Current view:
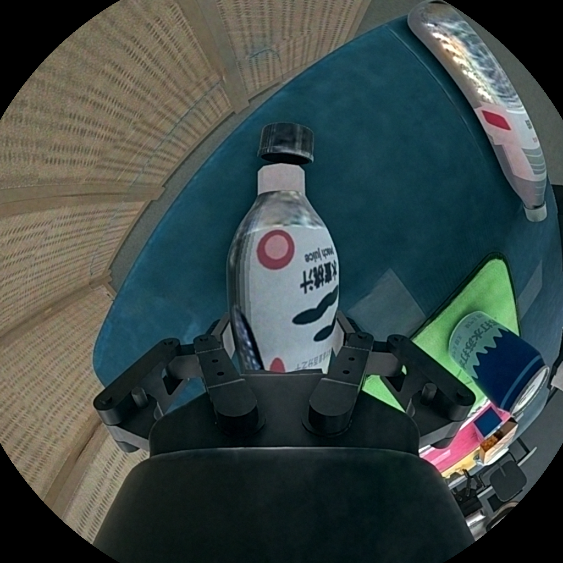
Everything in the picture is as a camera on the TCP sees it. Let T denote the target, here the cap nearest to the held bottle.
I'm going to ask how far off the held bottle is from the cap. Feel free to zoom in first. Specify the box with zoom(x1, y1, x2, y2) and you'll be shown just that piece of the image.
zoom(140, 100, 380, 340)
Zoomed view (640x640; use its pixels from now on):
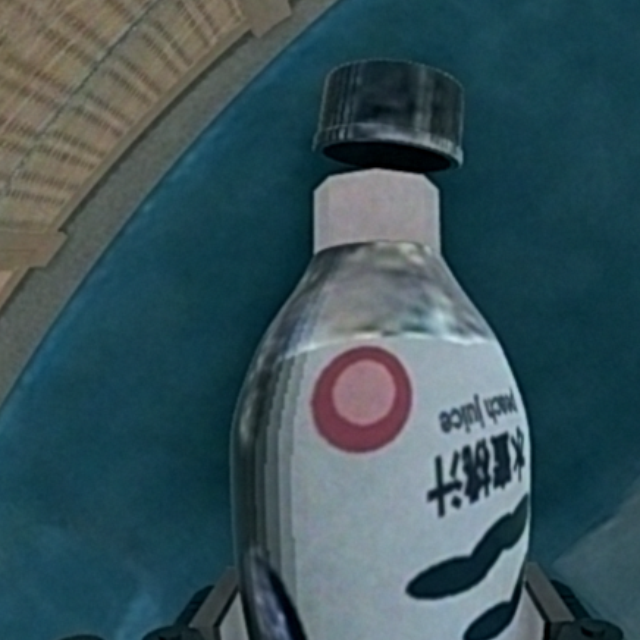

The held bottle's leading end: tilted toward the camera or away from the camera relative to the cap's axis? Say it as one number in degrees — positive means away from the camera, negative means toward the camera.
8

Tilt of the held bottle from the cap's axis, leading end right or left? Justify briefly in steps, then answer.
Leading end at (376, 189)
50 mm back along its center line: (379, 405)
If it were straight, that would be at (353, 401)
The difference has a component of 25.6 px right
At about 4.36 px/mm, that's 25.6 / 4.36 = 5.9 mm
Its tail end leans asin(5.9 / 50) = 7° that way, so its leading end points left
Answer: Left

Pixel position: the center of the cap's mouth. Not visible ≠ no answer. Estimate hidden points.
(387, 157)

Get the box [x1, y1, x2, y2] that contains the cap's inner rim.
[322, 140, 452, 172]

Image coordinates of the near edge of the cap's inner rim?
(389, 141)

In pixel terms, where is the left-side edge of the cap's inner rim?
(321, 152)

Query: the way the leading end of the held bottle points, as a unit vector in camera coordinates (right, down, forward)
[-0.02, -0.98, -0.18]

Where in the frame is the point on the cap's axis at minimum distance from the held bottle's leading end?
(383, 188)

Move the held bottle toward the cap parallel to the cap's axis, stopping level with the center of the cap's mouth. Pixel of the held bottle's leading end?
(379, 158)

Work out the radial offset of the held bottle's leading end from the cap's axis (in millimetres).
2.2 mm
